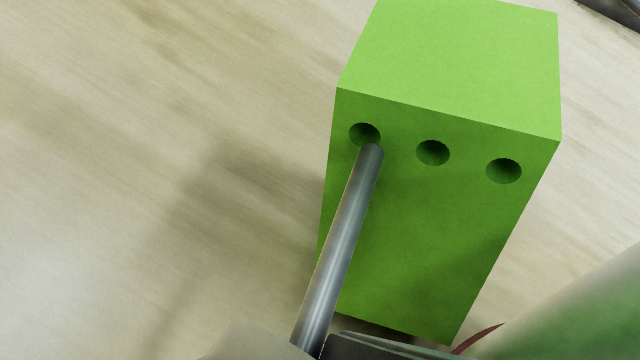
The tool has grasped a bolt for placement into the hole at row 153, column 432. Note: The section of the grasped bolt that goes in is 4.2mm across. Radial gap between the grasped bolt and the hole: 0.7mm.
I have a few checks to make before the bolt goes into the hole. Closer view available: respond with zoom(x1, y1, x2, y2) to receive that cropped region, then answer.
zoom(250, 30, 500, 280)
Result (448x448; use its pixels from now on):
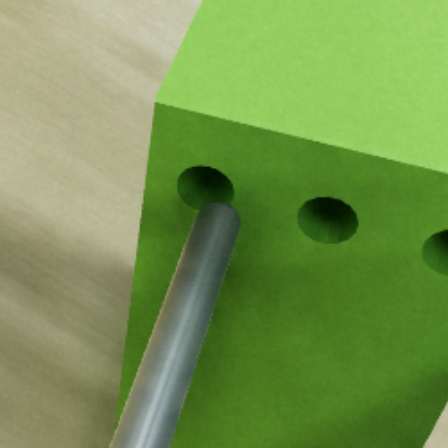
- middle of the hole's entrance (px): [327, 220]
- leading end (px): [221, 213]
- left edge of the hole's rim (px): [297, 212]
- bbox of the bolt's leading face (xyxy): [199, 196, 243, 229]
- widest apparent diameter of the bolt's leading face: 46 px
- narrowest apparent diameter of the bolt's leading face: 32 px
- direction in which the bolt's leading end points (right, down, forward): [0.30, -0.71, 0.64]
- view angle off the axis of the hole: 41°
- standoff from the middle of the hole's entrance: 1.1 mm
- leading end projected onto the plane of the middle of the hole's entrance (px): [223, 205]
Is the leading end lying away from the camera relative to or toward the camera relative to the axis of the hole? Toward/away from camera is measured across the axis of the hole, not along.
away
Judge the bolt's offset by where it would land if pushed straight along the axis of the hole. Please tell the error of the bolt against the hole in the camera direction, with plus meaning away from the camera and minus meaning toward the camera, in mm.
+1.5 mm
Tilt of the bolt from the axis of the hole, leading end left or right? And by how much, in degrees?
0°
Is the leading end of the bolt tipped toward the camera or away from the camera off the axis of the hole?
toward
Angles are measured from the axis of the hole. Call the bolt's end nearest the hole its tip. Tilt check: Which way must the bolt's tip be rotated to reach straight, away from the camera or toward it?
The tip must be rotated 4° away from the camera.
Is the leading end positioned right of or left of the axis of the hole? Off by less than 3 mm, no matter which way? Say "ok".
left
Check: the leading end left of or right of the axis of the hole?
left
